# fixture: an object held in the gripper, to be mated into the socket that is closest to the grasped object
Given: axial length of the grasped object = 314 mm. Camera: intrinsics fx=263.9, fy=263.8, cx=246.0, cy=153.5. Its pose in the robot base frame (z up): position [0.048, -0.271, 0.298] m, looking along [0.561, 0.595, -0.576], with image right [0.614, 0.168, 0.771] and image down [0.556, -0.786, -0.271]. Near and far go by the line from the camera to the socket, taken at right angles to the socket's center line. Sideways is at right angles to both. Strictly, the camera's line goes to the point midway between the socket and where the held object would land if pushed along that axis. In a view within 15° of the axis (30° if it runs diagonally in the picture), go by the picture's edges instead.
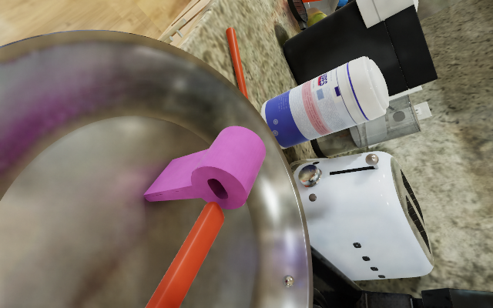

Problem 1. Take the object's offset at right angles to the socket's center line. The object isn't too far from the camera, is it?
Yes, it is.

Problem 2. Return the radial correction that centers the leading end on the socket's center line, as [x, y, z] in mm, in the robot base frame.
[-8.5, 2.3, 3.1]

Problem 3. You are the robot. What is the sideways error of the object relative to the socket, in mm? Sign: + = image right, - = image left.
+5.7 mm

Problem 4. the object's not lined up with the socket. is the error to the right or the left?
to the right

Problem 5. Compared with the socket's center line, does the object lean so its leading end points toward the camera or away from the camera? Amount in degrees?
5.8 deg away

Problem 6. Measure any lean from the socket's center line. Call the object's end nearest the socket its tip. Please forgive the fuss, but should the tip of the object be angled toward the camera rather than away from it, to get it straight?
Yes

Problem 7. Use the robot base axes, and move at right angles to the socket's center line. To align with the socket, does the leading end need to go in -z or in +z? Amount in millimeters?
3.1 mm +z
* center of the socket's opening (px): (217, 189)
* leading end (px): (218, 207)
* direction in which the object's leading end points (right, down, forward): [0.30, -0.54, 0.79]
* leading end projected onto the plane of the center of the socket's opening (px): (222, 199)
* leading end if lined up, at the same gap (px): (213, 197)
